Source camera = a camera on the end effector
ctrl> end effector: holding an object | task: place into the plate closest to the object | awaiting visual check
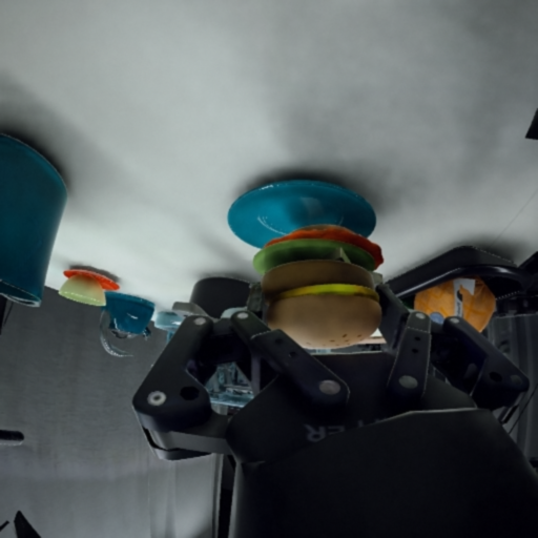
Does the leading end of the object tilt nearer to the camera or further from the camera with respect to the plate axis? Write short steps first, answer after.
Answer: If it were straight, the object would be seen about 65° from end-on
It's seen about 63° from end-on
Its rear end leans 65 - 63 = 2° nearer to the camera, so its leading end points further from the camera
Answer: Further

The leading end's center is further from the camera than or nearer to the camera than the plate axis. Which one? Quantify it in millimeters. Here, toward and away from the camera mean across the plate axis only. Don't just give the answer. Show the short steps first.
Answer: Leading end at (321, 242), plate at (301, 227)
Gap along the axis ≈ 11.5 mm
Pushed straight in, it lands at (320, 227)
Its miss has a component of 1.0 px nearer to the camera
Scale that way ≈ 0.71 px/mm
Offset = 1.0 / 0.71 = 1.4 mm
Answer: Nearer, 1.4 mm

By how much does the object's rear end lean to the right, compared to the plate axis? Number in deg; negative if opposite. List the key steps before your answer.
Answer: Leading end at (321, 242)
50 mm back along its center line: (323, 319)
If it were straight, that would be at (320, 320)
The difference has a component of 2.5 px to the right
At about 1.7 px/mm, that's 2.5 / 1.7 = 1.5 mm
Its rear end leans asin(1.5 / 50) = 2° that way, so its leading end points to the left
Answer: 2
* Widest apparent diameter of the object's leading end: 76 px
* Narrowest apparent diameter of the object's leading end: 35 px
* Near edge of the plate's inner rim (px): (298, 185)
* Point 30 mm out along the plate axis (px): (300, 270)
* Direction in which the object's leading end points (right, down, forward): [0.04, -0.93, 0.37]
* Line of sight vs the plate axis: 62 degrees
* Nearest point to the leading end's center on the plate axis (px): (301, 243)
